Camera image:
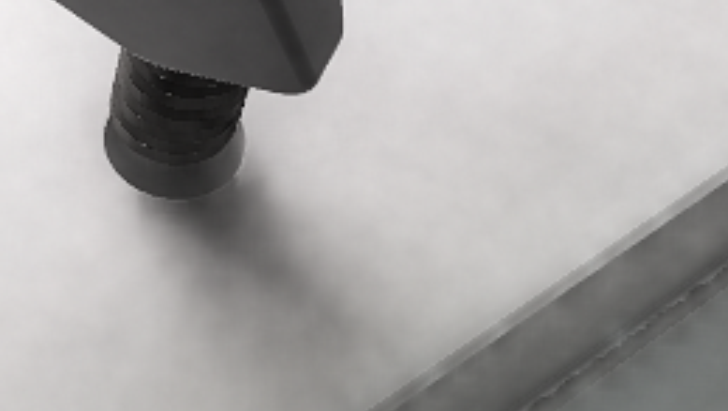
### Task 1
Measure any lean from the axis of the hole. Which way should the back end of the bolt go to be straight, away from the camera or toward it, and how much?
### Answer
Away from the camera, 5 degrees.

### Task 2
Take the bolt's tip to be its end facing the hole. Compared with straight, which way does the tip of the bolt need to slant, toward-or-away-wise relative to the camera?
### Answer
Toward the camera

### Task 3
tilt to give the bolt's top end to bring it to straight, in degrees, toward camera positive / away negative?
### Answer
-5°

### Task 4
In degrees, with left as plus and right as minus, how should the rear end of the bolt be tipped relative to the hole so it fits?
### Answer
+6°

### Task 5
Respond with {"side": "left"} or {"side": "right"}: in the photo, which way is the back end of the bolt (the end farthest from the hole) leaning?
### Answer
{"side": "right"}

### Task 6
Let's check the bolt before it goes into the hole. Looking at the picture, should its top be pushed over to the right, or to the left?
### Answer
Left
